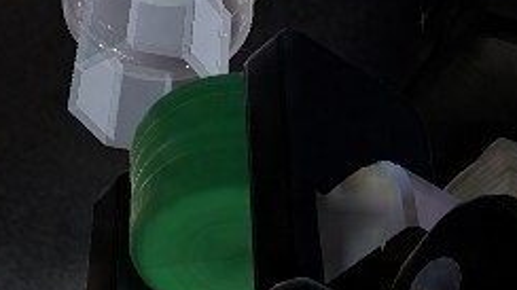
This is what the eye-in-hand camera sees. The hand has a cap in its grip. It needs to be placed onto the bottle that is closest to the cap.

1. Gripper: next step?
Tilt the cap's tail end 3° left and 2° farther from the camera, pivoting on its leading end. Shift the cap 11.4 mm left. Then slide it straight on.
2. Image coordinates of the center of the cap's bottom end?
(236, 142)
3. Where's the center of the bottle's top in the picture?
(146, 100)
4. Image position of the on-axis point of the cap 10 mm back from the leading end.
(238, 203)
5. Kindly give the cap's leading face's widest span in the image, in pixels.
207
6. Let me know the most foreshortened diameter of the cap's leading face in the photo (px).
146
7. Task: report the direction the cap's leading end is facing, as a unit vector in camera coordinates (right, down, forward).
[0.01, -0.73, 0.68]
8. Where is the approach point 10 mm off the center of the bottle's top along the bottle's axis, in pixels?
(139, 159)
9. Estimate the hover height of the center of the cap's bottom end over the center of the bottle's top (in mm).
5.8
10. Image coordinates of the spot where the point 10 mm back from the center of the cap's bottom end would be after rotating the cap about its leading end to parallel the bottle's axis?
(233, 204)
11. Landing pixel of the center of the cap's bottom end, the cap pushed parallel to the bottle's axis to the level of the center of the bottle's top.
(238, 108)
